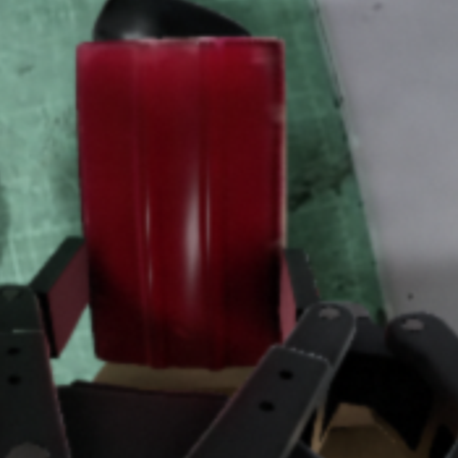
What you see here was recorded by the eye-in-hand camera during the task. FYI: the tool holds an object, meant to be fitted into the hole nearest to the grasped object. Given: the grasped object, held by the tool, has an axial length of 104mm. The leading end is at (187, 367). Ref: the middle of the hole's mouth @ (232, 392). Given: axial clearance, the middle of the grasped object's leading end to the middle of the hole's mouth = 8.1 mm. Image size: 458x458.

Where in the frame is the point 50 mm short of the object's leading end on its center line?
(180, 222)
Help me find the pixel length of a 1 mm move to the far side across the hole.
1.2
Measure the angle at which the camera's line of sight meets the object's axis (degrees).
59°
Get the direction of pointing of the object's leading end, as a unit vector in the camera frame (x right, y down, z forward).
[0.01, 1.00, 0.05]
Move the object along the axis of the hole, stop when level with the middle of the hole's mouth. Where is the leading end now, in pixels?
(189, 389)
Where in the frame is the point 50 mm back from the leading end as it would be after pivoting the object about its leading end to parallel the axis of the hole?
(179, 217)
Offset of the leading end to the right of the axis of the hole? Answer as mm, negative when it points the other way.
-14
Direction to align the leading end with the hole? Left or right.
right
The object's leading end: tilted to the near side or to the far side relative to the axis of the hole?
far side
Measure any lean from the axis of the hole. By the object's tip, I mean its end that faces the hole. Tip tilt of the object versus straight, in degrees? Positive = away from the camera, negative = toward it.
+9°
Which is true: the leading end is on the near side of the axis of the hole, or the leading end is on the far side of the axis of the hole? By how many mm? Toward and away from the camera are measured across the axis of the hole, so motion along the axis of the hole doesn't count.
far side, 4 mm
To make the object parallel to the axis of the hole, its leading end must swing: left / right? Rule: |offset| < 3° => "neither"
neither
